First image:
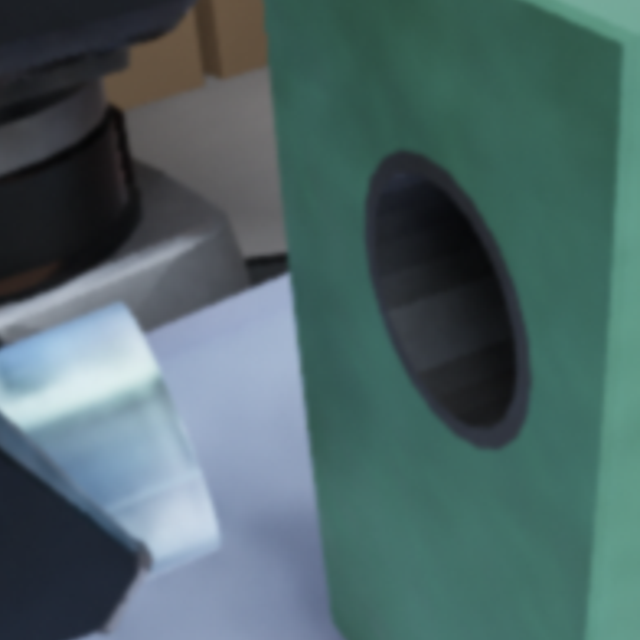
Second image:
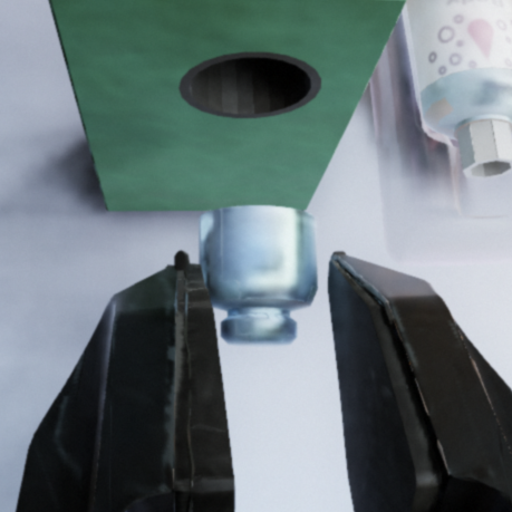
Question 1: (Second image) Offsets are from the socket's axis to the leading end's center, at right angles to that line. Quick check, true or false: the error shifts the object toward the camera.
False

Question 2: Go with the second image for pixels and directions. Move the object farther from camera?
No

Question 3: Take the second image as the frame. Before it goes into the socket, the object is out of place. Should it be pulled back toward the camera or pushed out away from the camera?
Pulled back

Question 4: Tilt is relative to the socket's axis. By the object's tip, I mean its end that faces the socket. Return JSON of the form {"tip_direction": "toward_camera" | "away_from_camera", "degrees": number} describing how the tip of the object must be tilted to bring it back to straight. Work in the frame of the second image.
{"tip_direction": "away_from_camera", "degrees": 3.9}
